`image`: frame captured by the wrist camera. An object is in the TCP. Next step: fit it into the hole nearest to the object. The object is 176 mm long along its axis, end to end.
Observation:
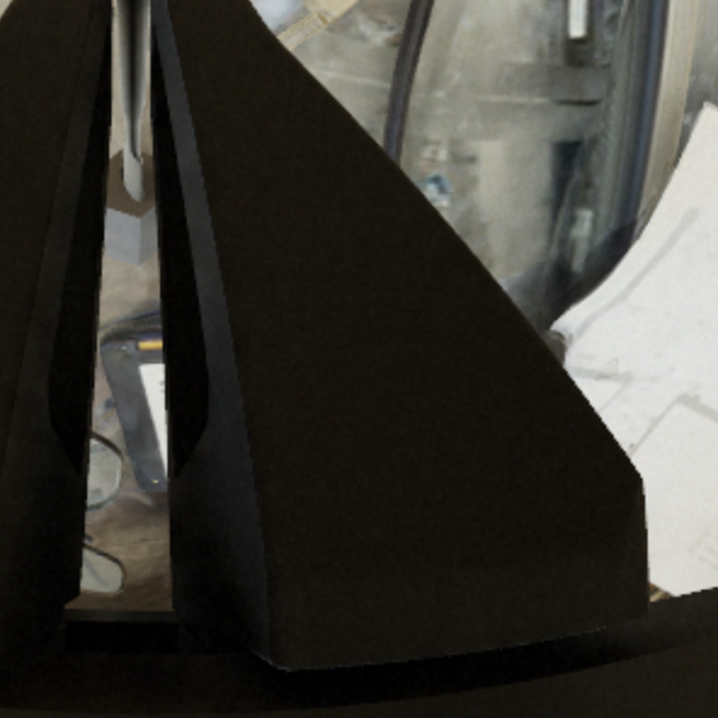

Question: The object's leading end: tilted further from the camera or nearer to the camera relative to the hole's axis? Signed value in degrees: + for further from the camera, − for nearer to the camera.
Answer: 4
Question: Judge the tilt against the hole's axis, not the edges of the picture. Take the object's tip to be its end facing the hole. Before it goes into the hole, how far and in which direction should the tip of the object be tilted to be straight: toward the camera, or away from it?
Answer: 4° toward the camera
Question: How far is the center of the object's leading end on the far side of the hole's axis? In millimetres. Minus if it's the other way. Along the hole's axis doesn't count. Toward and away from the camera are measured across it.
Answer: -3.6
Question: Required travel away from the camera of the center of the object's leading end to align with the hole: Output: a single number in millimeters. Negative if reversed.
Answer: 3.6
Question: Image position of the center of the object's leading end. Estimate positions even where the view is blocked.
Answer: (132, 195)
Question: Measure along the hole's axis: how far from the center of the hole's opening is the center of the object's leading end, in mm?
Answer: 0.2 mm
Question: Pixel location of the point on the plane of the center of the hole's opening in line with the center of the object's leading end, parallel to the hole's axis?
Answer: (132, 196)
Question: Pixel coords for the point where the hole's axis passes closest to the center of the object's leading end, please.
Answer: (132, 181)
